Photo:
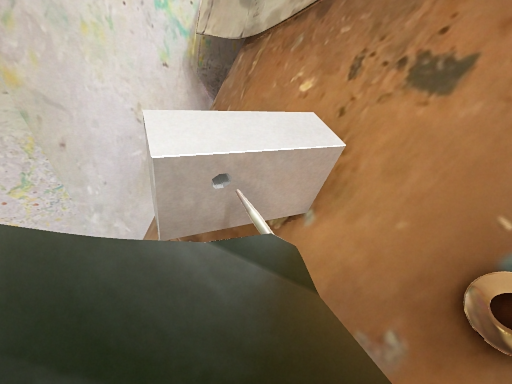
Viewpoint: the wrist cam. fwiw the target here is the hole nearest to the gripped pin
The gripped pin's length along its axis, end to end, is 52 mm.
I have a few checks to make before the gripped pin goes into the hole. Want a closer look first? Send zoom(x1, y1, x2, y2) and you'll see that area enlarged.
zoom(190, 150, 290, 250)
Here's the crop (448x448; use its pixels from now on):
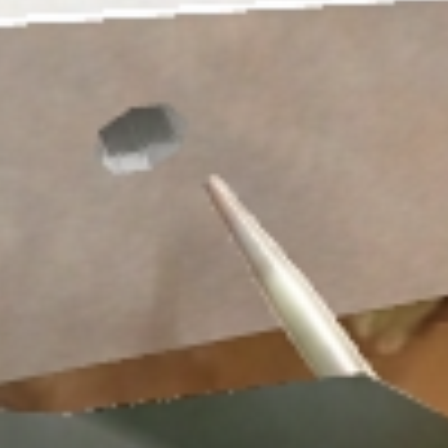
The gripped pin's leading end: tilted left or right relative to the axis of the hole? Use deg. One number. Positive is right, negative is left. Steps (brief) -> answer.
Leading end at (206, 177)
20 mm back along its center line: (320, 339)
If it were straight, that would be at (279, 336)
The difference has a component of 38.6 px right
At about 10.94 px/mm, that's 38.6 / 10.94 = 3.5 mm
Its rear end leans asin(3.5 / 20) = 10° that way, so its leading end points left
Final answer: -10
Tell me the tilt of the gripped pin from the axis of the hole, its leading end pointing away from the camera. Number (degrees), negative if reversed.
-17
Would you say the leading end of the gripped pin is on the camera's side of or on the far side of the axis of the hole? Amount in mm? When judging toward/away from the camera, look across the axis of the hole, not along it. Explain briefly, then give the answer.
Leading end at (206, 177), hole at (141, 139)
Gap along the axis ≈ 4.3 mm
Pushed straight in, it lands at (193, 147)
Its miss has a component of 28.1 px away from the camera
Scale that way ≈ 6.62 px/mm
Offset = 28.1 / 6.62 = 4.2 mm
Final answer: 4.2 mm to the far side
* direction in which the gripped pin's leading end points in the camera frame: [-0.56, -0.77, 0.31]
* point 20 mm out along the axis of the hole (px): (206, 295)
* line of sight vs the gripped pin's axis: 69 degrees
